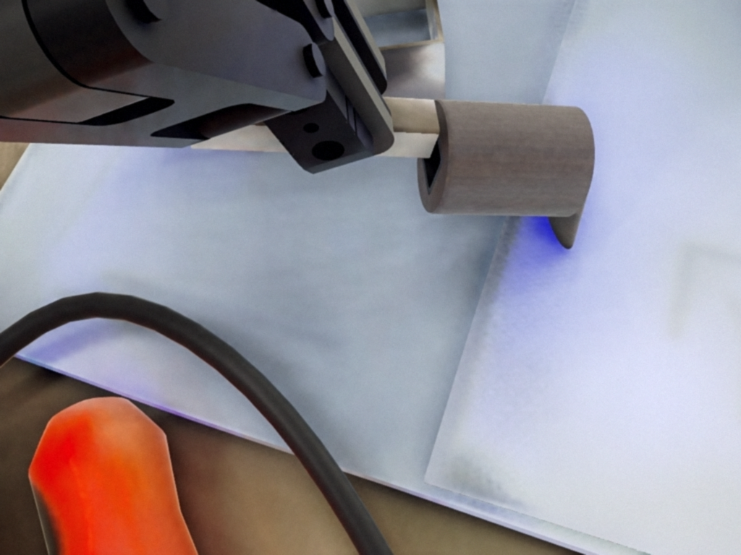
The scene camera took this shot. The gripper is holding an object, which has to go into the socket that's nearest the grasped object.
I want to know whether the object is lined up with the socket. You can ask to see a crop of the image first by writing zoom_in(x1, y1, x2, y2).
zoom_in(330, 0, 550, 220)
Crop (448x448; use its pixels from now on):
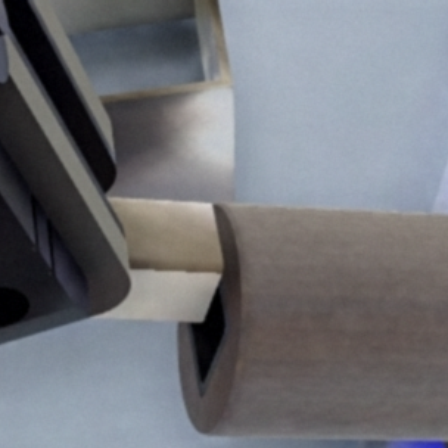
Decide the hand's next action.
Move the object 7 mm toward the bottom of the picture and 6 mm to the far side. Then push it straight in.
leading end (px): [206, 263]
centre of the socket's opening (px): [207, 320]
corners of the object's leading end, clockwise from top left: [211, 199], [224, 267], [201, 326], [189, 259]
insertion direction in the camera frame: [0.98, 0.00, 0.20]
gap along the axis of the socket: 2 mm
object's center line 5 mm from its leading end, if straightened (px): [163, 261]
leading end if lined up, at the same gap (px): [190, 319]
